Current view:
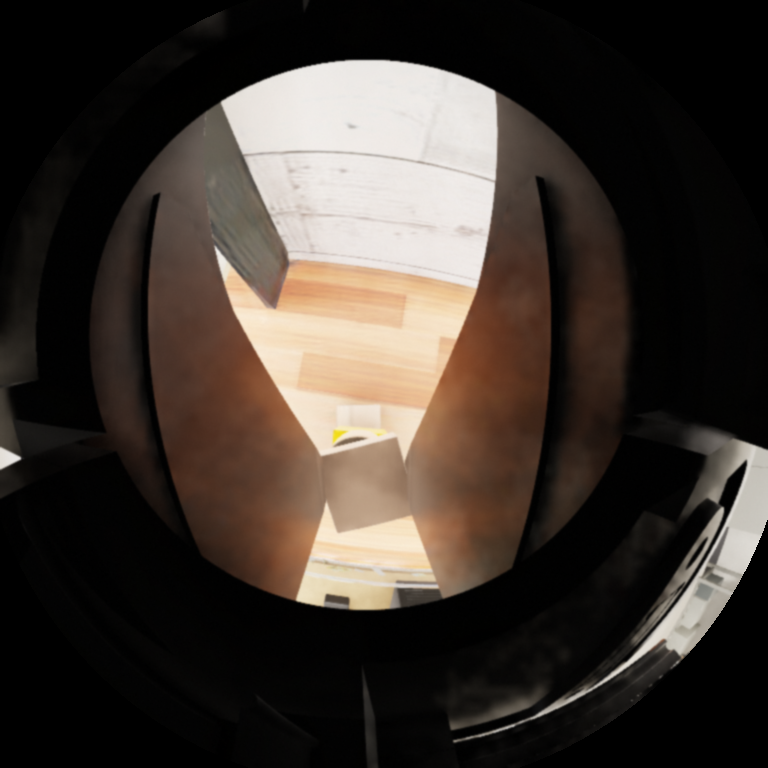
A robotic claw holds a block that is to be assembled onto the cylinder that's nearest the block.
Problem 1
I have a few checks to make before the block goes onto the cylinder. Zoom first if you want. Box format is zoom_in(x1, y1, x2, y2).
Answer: zoom_in(310, 400, 470, 560)
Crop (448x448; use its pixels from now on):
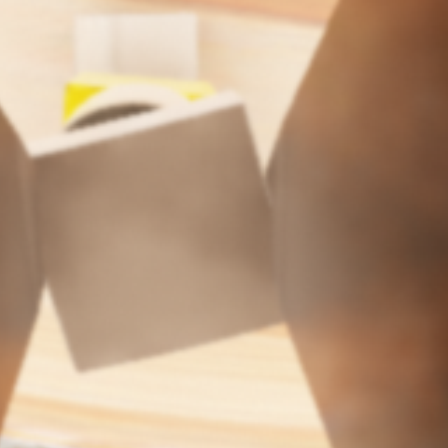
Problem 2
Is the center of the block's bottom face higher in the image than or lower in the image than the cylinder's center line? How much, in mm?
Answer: 0 mm
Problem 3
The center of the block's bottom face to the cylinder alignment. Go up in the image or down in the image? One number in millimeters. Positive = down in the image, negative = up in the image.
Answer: 0
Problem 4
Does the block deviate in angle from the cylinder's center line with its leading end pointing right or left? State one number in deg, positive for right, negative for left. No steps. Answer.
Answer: 0.3
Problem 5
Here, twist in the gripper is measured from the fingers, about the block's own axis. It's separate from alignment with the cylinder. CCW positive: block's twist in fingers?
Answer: +12.9°
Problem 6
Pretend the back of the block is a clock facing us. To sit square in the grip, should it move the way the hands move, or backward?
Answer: It should move the way the hands move, 12.9°.
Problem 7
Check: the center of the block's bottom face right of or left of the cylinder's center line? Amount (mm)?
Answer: right, 3 mm
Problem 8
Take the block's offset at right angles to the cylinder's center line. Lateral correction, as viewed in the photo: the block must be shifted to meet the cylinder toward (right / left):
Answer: Left
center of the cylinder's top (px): (135, 204)
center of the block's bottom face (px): (157, 215)
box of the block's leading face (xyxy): [25, 88, 285, 332]
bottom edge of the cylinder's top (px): (136, 302)
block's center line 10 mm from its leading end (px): (157, 236)
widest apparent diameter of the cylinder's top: 210 px
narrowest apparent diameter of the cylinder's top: 200 px
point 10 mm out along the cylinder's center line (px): (133, 222)
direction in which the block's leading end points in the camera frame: [-0.06, 0.07, 1.00]
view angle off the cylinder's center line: 14.1°
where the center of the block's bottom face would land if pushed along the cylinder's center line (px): (157, 207)
